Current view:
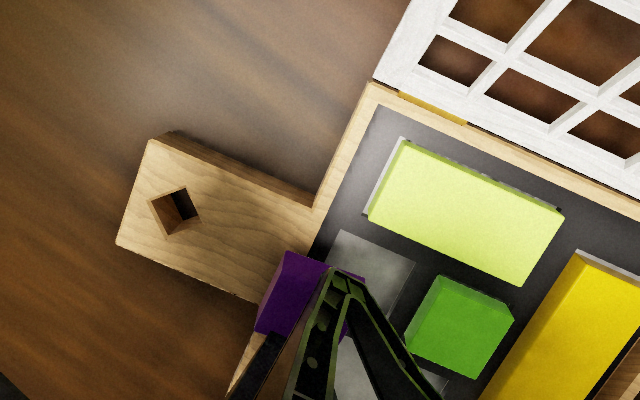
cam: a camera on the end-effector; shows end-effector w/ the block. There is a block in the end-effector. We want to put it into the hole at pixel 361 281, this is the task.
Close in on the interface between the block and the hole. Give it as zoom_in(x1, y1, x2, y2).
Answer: zoom_in(140, 70, 470, 400)
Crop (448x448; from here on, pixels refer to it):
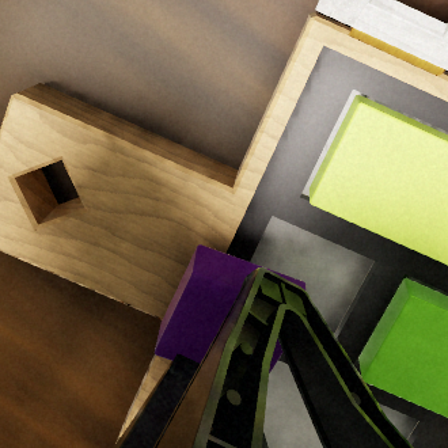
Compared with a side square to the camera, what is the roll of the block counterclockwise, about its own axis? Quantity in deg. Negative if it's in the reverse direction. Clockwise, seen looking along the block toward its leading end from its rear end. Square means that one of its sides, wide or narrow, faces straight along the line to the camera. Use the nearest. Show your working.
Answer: Across its leading end, its midline runs from (178, 284) to (283, 320)
Square to the camera, that would run from (175, 296) to (287, 308)
So it's rolled about 17° clockwise
Final answer: -17
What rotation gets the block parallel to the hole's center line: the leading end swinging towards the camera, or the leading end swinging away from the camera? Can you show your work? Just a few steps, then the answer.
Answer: Leading end at (231, 302)
10 mm back along its center line: (228, 332)
If it were straight, that would be at (227, 323)
The difference has a component of 9.5 px away from the camera
At about 3.9 px/mm, that's 9.5 / 3.9 = 2.4 mm
Its rear end leans asin(2.4 / 10) = 14° that way, so its leading end points towards the camera
Final answer: Away
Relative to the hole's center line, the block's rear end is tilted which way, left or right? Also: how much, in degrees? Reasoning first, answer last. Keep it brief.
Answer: Leading end at (231, 302)
10 mm back along its center line: (228, 332)
If it were straight, that would be at (227, 323)
The difference has a component of 1.7 px right
At about 4.39 px/mm, that's 1.7 / 4.39 = 0.4 mm
Its rear end leans asin(0.4 / 10) = 2° that way, so its leading end points left
Final answer: Right, 2°
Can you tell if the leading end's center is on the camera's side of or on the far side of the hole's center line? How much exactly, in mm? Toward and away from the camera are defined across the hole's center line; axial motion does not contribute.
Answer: Camera's side, 0.7 mm
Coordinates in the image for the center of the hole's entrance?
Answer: (300, 287)
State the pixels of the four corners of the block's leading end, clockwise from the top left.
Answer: (198, 242), (307, 281), (261, 356), (160, 322)
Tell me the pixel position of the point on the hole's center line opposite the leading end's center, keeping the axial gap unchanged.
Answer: (300, 312)
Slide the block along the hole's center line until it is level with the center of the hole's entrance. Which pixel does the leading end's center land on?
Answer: (236, 278)
